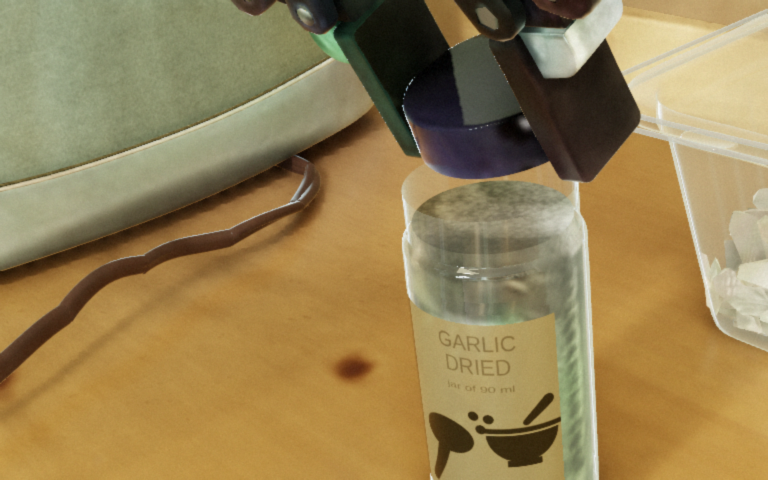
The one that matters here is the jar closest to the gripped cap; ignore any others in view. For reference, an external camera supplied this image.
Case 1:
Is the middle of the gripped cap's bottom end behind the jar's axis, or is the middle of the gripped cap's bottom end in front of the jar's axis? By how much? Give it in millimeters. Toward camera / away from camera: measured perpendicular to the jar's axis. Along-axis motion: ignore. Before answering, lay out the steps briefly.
Bottom at [514, 120], jar at [492, 215]
Gap along the axis ≈ 19.2 mm
Pushed straight on, it lands at [520, 198]
Its miss has a component of 14.7 px away from the viewer
Scale that way ≈ 1.94 px/mm
Offset = 14.7 / 1.94 = 7.6 mm
=> 7.6 mm behind

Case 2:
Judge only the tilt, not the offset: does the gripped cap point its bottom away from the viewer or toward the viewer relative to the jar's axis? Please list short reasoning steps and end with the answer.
Bottom at [514, 120]
10 mm back along its center line: [501, 82]
If it were straight, that would be at [511, 78]
The difference has a component of 1.9 px toward the viewer
At about 1.61 px/mm, that's 1.9 / 1.61 = 1.2 mm
Its top leans asin(1.2 / 10) = 7° that way, so its bottom points away from the viewer
=> Away

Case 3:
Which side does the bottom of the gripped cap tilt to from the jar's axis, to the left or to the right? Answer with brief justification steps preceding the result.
Bottom at [514, 120]
10 mm back along its center line: [501, 82]
If it were straight, that would be at [511, 78]
The difference has a component of 10.5 px to the left
At about 4.6 px/mm, that's 10.5 / 4.6 = 2.3 mm
Its top leans asin(2.3 / 10) = 13° that way, so its bottom points to the right
=> Right
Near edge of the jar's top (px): [494, 254]
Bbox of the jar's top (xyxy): [412, 181, 573, 253]
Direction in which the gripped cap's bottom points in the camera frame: [0.34, 0.78, 0.52]
